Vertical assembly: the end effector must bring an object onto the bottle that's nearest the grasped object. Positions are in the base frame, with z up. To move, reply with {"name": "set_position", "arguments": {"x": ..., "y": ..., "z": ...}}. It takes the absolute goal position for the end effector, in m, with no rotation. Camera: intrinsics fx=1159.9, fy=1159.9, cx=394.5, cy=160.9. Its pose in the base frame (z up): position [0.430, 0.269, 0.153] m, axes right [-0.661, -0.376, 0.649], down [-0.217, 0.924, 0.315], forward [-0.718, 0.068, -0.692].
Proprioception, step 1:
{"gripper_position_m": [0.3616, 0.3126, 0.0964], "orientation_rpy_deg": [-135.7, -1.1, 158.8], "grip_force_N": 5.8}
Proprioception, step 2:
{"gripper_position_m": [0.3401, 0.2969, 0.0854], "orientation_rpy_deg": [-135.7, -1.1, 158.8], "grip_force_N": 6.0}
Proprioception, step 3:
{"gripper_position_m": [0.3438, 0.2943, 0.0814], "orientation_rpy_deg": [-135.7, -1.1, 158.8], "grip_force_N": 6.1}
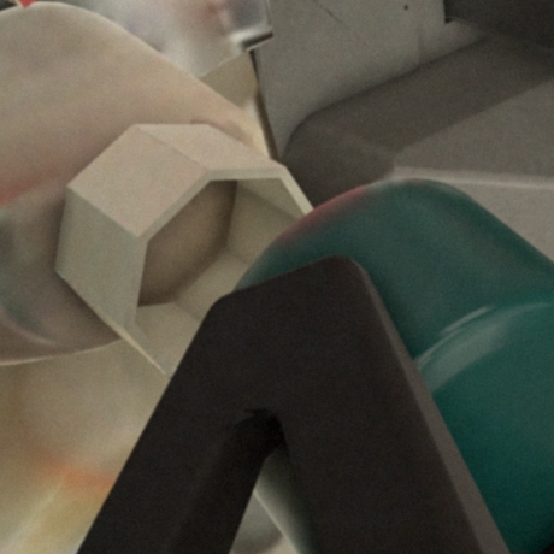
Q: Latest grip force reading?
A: 6.1 N
